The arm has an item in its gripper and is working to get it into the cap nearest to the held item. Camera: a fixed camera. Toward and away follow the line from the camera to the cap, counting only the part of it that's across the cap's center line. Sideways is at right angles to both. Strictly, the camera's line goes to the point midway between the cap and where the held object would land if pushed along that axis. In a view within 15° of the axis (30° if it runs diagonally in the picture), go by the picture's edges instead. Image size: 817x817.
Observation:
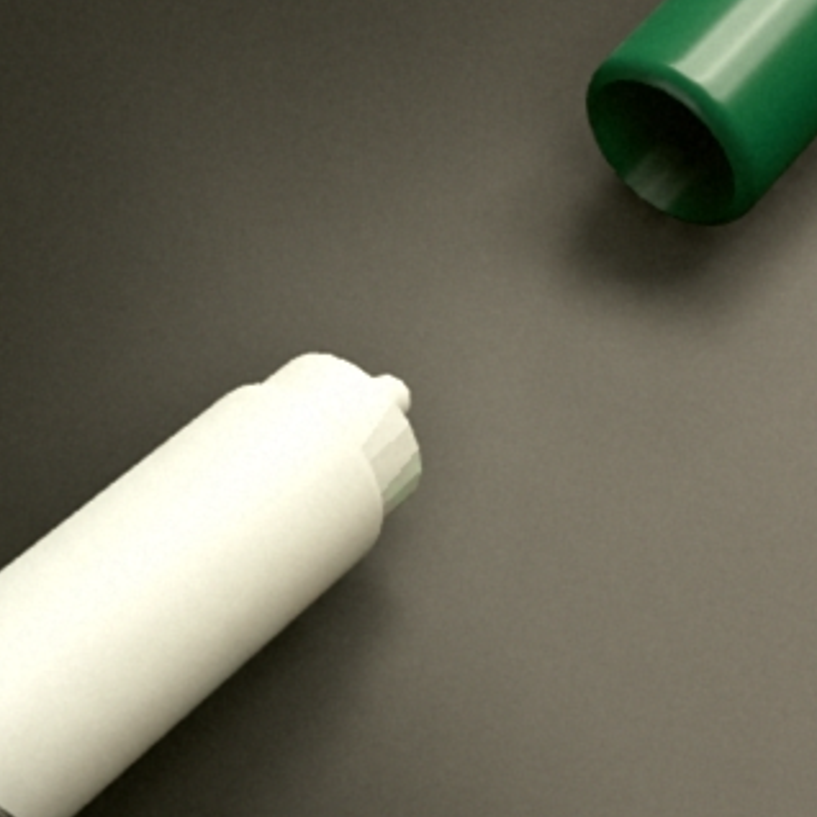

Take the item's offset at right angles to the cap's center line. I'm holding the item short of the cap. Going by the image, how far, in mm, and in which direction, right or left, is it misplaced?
2.4 mm, left

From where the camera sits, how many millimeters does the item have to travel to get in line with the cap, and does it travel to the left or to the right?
2.4 mm, to the right

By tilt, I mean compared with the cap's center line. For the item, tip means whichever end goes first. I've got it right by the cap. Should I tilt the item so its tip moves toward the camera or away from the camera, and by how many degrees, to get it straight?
Tip toward the camera, 11°

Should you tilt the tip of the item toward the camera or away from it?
toward
